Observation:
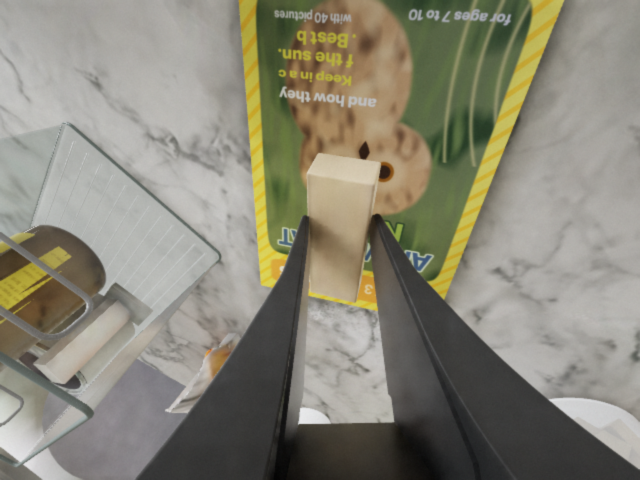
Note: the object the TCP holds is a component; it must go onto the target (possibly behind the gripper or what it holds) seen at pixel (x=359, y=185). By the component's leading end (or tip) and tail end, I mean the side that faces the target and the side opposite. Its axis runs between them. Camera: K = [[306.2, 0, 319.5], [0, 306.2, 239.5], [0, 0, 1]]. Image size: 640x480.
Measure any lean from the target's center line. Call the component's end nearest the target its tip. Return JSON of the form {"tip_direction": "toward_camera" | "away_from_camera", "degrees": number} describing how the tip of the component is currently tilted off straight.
{"tip_direction": "toward_camera", "degrees": 10.8}
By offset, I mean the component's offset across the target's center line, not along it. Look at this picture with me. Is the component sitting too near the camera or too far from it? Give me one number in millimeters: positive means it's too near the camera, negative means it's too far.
-6 mm
